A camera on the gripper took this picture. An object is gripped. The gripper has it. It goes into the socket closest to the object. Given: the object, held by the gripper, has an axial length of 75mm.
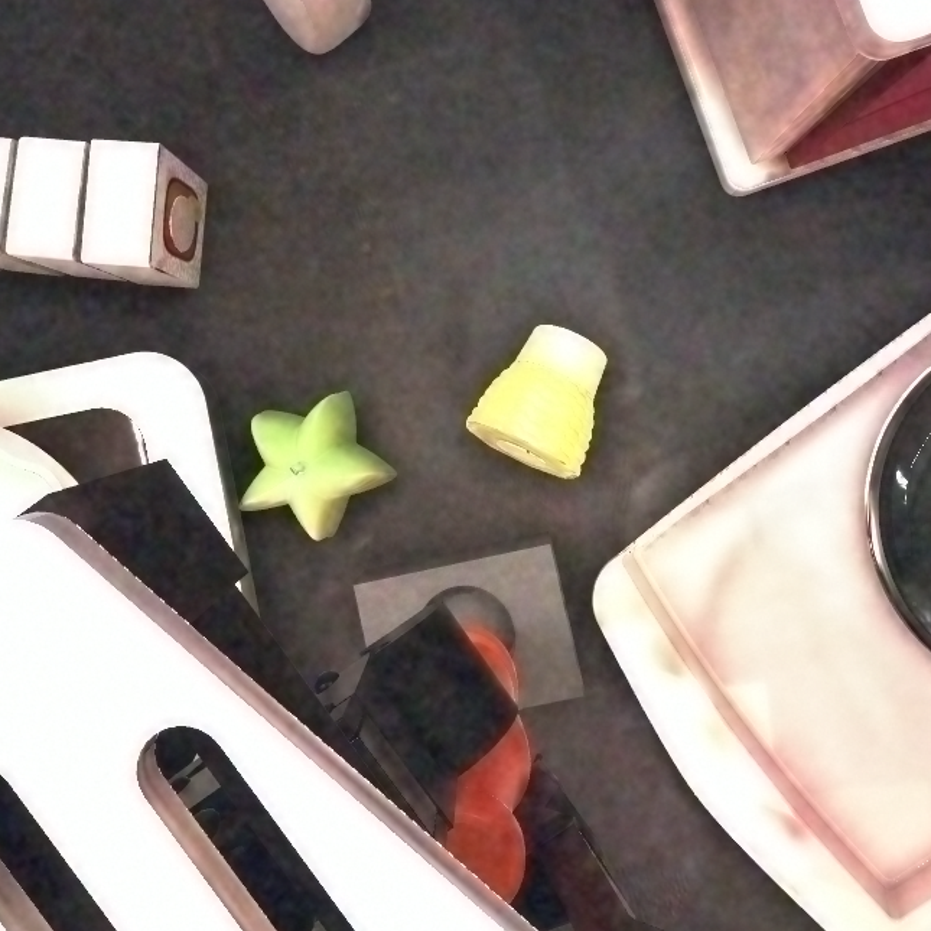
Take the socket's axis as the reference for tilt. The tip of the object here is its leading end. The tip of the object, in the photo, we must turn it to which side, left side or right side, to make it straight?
right
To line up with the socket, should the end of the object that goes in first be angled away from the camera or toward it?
away
